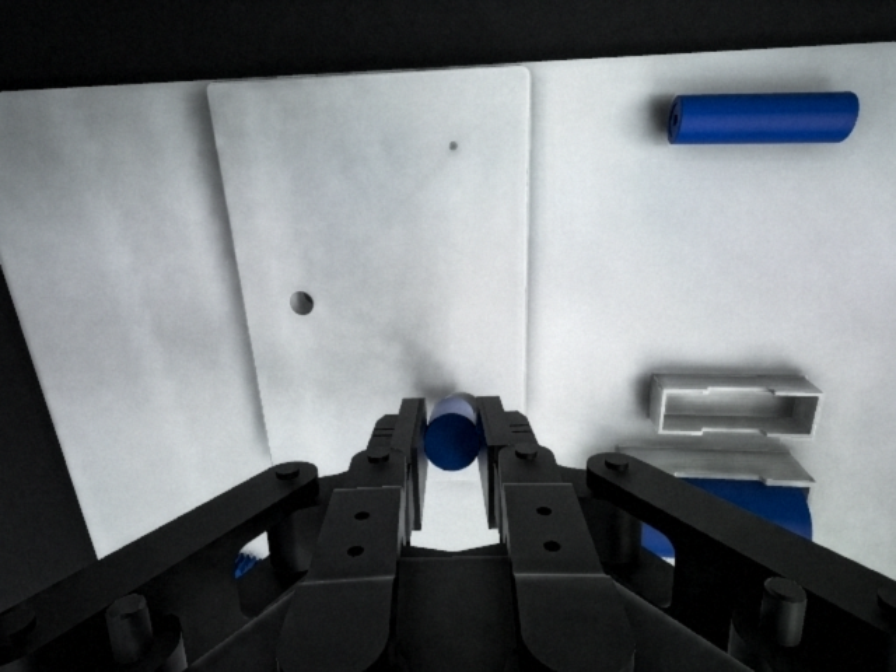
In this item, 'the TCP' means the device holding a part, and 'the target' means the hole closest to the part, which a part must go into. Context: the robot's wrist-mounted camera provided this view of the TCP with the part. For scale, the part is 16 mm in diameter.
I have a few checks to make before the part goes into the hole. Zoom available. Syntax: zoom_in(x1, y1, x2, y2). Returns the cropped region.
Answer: zoom_in(350, 340, 620, 610)
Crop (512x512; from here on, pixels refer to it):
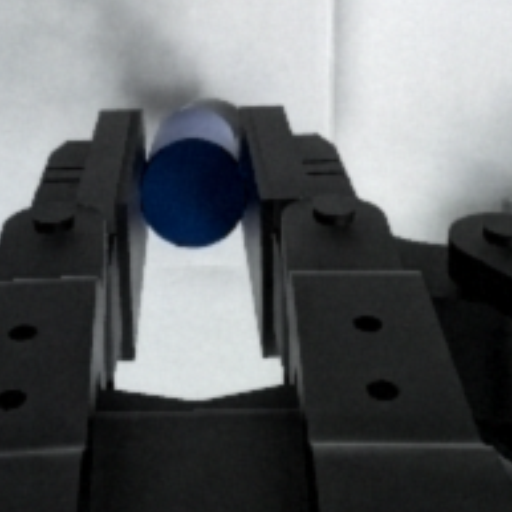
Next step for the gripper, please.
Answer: Tilt the part's back end 22.1° away from the viewer, pivoting on its leading end. Shift the part 2.8 mm to the right and 1.1 mm away from the viewer. Then push it straight in.
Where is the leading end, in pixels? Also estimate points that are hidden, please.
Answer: [194, 148]
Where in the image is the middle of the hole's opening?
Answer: [211, 136]
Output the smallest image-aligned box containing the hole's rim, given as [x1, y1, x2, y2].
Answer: [170, 99, 252, 172]
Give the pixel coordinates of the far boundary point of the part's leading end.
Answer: [186, 188]
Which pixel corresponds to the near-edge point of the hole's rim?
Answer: [219, 99]
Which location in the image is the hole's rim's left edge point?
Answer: [170, 127]
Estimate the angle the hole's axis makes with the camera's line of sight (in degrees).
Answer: 28.7°
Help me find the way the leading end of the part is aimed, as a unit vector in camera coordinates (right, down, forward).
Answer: [0.01, 0.03, 1.00]
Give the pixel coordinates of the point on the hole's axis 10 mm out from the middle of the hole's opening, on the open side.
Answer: [206, 161]
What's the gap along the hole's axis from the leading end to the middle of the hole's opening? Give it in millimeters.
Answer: 8.1 mm
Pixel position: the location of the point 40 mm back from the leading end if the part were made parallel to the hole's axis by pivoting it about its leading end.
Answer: [167, 272]
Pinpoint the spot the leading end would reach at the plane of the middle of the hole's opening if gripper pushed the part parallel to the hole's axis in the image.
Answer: [198, 128]
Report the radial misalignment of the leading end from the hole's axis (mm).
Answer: 3.0 mm
